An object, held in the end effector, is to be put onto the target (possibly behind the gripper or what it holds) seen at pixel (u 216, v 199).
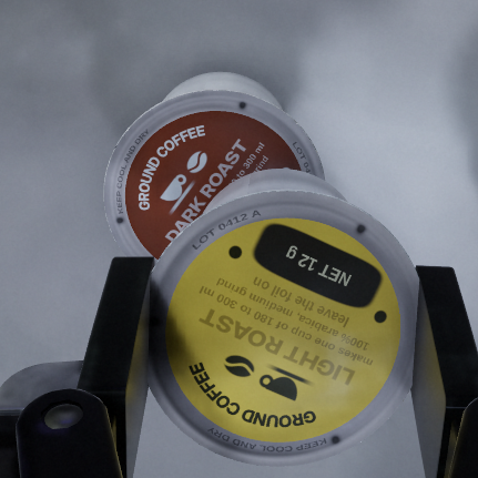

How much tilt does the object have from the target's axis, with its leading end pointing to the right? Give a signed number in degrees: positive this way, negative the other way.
1
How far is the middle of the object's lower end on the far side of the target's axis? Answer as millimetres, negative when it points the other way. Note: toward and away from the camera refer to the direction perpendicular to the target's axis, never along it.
6.8
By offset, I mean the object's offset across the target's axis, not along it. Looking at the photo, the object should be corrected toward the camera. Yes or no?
Yes
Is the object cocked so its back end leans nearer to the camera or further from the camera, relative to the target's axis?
Nearer
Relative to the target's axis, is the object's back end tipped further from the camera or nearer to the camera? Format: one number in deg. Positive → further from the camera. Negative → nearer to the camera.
-6
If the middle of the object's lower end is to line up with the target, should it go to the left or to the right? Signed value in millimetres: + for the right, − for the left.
-13.7
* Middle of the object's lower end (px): (278, 250)
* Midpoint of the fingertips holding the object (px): (283, 299)
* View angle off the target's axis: 21°
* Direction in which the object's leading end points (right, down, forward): [-0.10, -0.13, 0.99]
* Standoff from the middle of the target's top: 13.6 mm
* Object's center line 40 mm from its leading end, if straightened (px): (285, 342)
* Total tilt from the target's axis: 6°
